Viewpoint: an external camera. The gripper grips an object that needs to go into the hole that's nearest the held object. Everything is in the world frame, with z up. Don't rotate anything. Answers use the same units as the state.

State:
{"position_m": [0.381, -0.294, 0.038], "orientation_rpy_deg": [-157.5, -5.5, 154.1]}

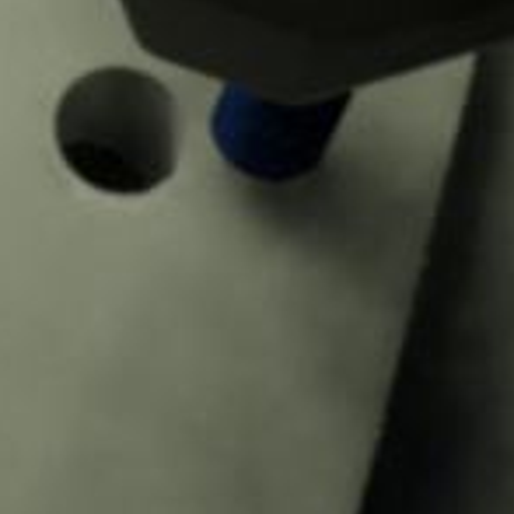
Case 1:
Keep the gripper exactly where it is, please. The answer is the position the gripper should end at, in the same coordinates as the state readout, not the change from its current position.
[0.381, -0.294, 0.038]
